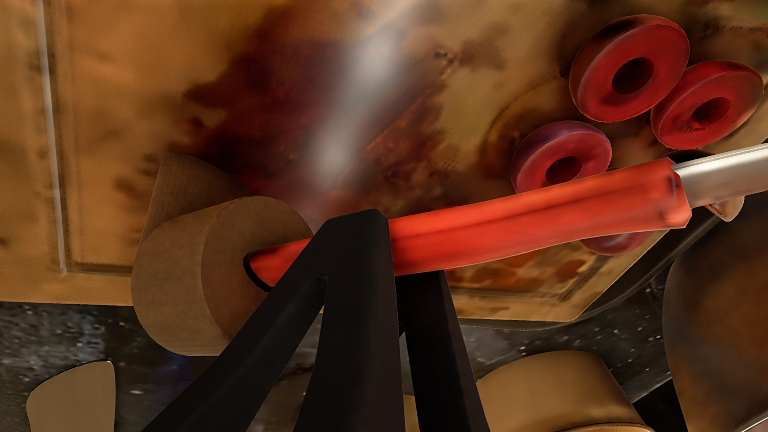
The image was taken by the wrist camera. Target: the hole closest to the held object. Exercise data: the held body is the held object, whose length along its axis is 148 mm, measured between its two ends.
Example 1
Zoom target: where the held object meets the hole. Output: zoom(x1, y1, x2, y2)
zoom(190, 122, 500, 432)
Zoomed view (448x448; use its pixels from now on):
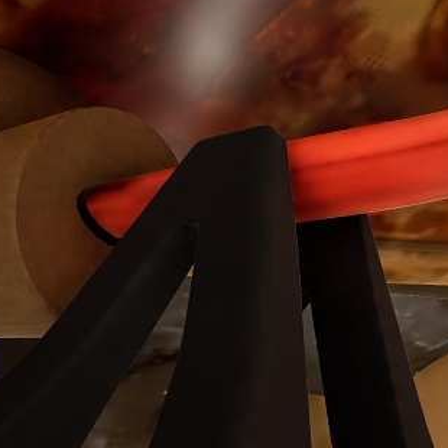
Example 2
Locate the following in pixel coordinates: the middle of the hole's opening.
(115, 217)
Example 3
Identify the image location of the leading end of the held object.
(117, 216)
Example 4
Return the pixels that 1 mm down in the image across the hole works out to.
5.8
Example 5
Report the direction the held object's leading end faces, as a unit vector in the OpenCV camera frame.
[-0.77, 0.18, 0.61]
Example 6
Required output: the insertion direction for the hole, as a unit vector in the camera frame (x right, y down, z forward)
[-0.80, 0.17, 0.57]
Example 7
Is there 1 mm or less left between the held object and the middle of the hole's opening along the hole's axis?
yes
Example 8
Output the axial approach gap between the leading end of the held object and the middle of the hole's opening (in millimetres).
0.6 mm
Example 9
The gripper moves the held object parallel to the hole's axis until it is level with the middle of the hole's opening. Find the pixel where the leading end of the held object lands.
(115, 216)
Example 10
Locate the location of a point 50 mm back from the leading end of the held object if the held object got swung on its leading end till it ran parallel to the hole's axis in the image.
(371, 175)
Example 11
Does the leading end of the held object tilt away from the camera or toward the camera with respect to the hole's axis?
away
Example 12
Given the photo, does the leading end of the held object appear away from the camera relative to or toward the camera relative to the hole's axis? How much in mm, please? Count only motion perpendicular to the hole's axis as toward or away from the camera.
toward, 0.1 mm
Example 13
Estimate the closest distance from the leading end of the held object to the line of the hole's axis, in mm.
0.2 mm
